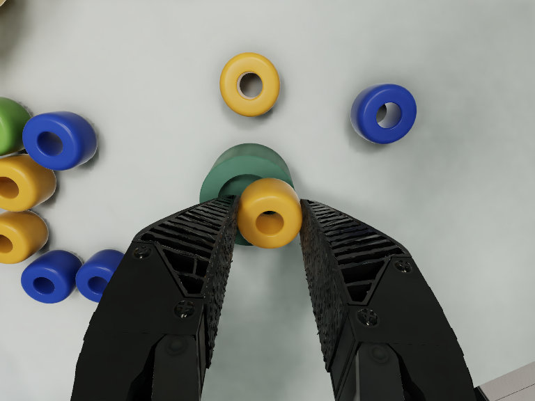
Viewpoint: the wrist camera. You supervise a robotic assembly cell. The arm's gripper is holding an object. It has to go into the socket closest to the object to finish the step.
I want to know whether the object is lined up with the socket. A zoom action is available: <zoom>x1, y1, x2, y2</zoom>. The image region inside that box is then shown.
<zoom>200, 120, 370, 290</zoom>
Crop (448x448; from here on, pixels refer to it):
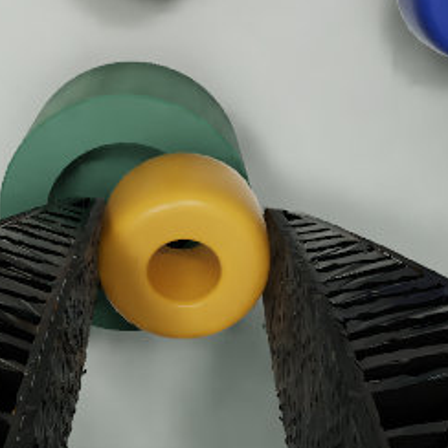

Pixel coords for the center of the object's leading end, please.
(182, 219)

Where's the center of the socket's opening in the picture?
(126, 220)

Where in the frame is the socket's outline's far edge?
(124, 292)

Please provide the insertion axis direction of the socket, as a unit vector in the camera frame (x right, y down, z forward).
[-0.01, -0.36, 0.93]

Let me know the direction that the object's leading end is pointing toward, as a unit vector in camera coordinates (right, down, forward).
[-0.01, -0.44, 0.90]

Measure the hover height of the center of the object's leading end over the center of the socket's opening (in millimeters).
1.3

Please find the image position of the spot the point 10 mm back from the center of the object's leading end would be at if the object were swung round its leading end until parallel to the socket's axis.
(183, 241)

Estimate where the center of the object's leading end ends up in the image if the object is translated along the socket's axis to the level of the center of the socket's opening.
(182, 216)

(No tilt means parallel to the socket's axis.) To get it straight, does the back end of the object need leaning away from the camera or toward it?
Toward the camera

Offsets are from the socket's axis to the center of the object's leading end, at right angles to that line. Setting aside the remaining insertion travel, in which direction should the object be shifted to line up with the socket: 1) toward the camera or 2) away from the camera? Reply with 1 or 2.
2

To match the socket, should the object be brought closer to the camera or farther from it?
Farther

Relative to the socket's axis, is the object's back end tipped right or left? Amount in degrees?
0 degrees
